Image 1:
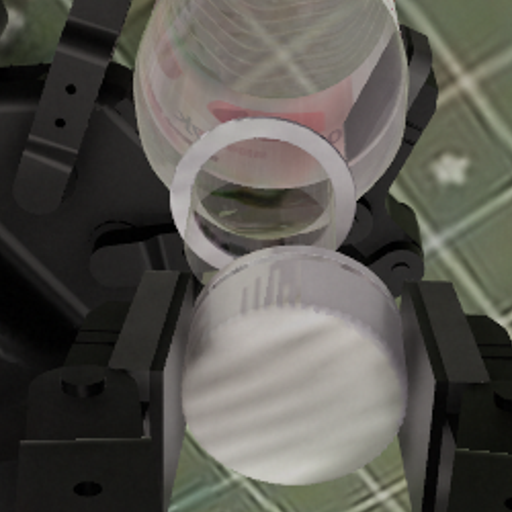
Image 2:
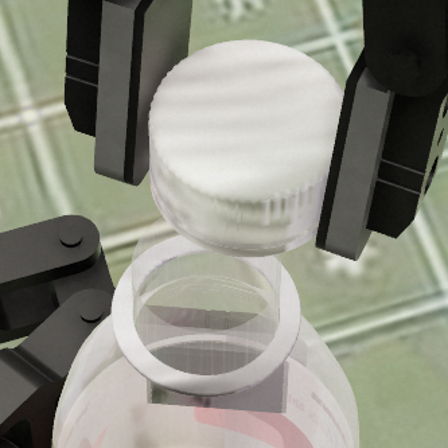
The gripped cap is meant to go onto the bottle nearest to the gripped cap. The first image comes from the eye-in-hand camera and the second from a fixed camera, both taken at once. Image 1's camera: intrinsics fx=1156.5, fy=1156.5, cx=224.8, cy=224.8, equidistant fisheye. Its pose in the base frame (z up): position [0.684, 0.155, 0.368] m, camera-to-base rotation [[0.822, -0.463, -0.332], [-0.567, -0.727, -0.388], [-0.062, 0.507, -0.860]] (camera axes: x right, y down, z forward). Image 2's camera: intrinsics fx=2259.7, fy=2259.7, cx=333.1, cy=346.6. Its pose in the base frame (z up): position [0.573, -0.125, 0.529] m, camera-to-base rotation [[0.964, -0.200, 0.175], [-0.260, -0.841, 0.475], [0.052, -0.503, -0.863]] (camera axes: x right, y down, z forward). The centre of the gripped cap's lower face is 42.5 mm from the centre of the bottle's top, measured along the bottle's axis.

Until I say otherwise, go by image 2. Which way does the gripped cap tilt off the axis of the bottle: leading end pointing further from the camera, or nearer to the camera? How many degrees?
nearer, 1°
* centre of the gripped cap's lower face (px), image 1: (295, 336)
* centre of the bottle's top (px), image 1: (262, 203)
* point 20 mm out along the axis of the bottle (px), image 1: (258, 263)
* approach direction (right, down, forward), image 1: [0.06, -0.51, 0.86]
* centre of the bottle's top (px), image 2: (206, 310)
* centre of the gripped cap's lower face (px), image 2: (248, 176)
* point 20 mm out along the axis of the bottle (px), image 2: (206, 249)
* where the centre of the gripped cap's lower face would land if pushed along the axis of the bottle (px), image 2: (243, 313)
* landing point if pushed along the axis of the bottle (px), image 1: (298, 195)
